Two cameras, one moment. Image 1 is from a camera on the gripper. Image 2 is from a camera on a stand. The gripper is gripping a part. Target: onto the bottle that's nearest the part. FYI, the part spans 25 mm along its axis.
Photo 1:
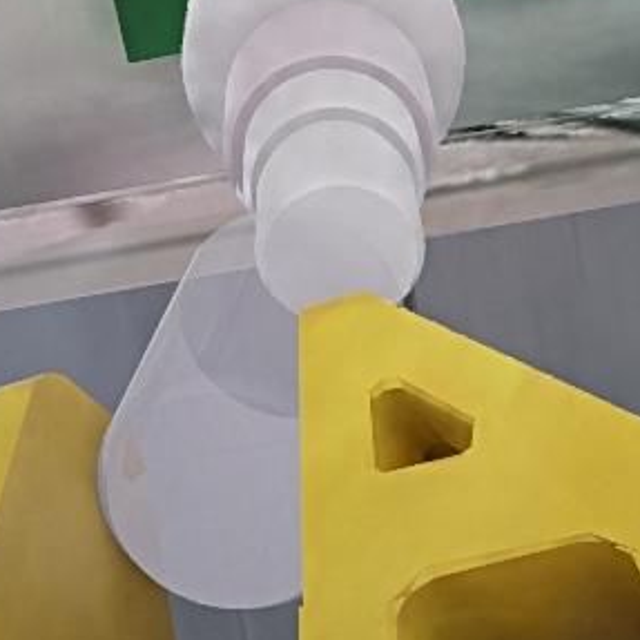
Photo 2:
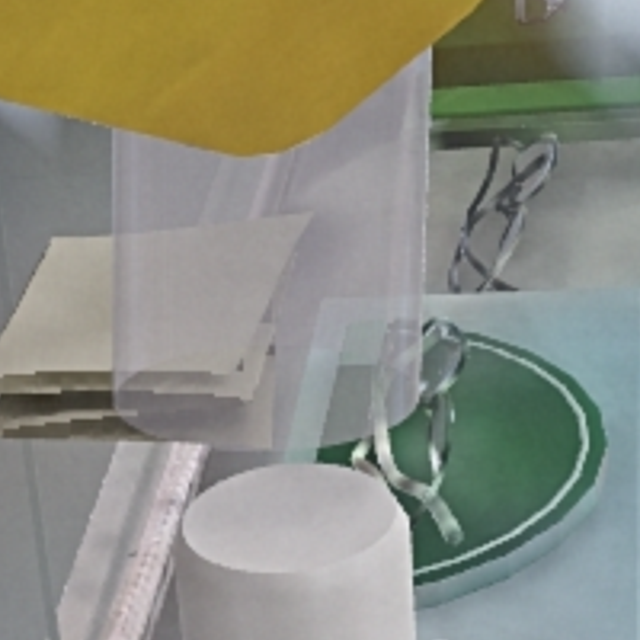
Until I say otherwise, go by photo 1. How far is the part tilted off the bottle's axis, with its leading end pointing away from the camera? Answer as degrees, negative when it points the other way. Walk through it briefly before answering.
Leading end at (290, 315)
20 mm back along its center line: (241, 457)
If it were straight, that would be at (288, 471)
The difference has a component of 12.5 px closer to the camera
At about 14.53 px/mm, that's 12.5 / 14.53 = 0.9 mm
Its rear end leans asin(0.9 / 20) = 3° that way, so its leading end points farther from the camera
Answer: 3
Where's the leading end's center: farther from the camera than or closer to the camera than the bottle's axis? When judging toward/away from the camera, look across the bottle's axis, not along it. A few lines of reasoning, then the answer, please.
Photo 1: leading end at (290, 315), bottle at (339, 257)
Photo 2: leading end at (264, 396), bottle at (288, 514)
Let g be the gap along the axis, d the offset away from photo 1's camera, and s the offset to the right in photo 1
s ≈ -3.6 mm
In photo 1 it looks 4.0 mm out along the axis: 0.43 g + 0.9 d + 0.03 s = 4.0
In photo 2 it looks 6.5 mm out along the axis: 0.87 g + 0.16 d - 0.47 s = 6.5
Solving: g = 5.1 mm, d = 2.1 mm
Answer: farther
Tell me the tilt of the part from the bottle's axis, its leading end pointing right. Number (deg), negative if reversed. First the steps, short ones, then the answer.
Leading end at (290, 315)
20 mm back along its center line: (241, 457)
If it were straight, that would be at (288, 471)
The difference has a component of 47.0 px left
At about 16.68 px/mm, that's 47.0 / 16.68 = 2.8 mm
Its rear end leans asin(2.8 / 20) = 8° that way, so its leading end points right
Answer: 8
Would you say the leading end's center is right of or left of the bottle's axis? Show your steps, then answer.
Leading end at (290, 315), bottle at (339, 257)
Gap along the axis ≈ 5.1 mm
Pushed straight on, it lands at (291, 283)
Its miss has a component of 48.7 px left
Scale that way ≈ 13.43 px/mm
Offset = 48.7 / 13.43 = 3.6 mm
Answer: left
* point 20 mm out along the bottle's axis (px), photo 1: (346, 395)
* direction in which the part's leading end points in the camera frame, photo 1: [0.15, -0.27, 0.95]
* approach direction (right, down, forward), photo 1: [0.01, -0.31, 0.95]
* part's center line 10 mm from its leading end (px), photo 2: (268, 214)
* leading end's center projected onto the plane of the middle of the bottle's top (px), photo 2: (271, 479)
